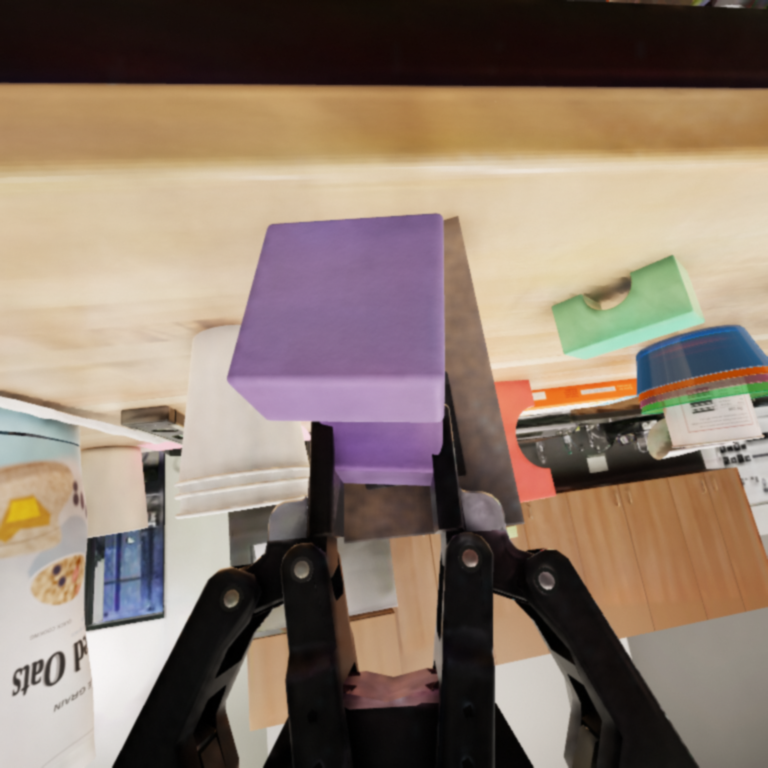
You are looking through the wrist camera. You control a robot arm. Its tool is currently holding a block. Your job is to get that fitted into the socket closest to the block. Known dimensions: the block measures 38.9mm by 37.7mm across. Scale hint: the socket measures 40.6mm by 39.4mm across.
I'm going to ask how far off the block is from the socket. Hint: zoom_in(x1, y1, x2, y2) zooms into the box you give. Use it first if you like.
zoom_in(170, 210, 580, 620)
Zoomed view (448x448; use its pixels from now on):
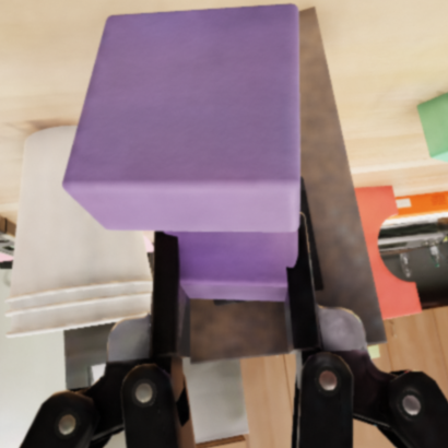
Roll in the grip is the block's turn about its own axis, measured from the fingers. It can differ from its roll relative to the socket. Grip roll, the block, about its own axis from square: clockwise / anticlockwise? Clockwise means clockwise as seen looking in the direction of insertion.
Clockwise
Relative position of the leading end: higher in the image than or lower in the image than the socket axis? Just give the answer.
Lower
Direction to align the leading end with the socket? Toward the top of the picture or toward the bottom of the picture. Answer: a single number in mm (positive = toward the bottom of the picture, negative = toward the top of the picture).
-1
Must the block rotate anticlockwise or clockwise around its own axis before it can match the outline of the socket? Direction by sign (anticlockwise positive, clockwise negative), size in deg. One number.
9
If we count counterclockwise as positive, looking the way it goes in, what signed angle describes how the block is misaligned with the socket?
-9°
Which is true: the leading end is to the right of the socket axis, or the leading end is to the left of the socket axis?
Left
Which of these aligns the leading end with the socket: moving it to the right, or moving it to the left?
Right
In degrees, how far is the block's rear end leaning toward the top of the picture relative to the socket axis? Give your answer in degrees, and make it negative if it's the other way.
15
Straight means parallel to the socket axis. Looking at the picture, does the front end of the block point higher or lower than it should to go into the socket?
lower
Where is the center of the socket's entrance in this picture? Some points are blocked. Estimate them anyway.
[258, 240]
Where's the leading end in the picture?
[239, 240]
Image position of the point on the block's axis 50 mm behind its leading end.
[212, 161]
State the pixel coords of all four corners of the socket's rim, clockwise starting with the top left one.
[200, 196], [302, 175], [324, 290], [214, 306]
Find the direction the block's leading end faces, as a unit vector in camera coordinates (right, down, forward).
[0.13, 0.45, 0.88]
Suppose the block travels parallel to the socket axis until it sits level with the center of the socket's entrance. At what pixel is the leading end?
[251, 244]
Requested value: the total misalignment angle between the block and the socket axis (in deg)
18 degrees
